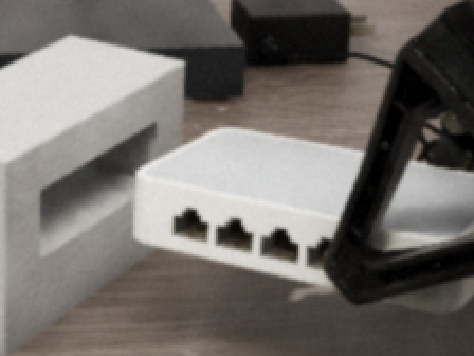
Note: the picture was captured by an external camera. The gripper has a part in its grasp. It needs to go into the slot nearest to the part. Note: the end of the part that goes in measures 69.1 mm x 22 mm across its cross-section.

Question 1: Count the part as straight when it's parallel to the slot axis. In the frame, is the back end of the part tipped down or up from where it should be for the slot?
up

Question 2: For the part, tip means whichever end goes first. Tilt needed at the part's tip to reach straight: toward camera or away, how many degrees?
Away, 2°

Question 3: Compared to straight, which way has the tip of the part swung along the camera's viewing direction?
Toward the camera

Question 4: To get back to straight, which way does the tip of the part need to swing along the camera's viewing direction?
Away from the camera

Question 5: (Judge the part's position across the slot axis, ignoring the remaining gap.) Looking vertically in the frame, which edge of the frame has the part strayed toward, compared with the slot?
The top edge

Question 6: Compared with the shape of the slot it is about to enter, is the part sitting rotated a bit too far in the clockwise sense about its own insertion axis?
Yes

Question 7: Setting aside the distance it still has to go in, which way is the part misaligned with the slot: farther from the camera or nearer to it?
Farther
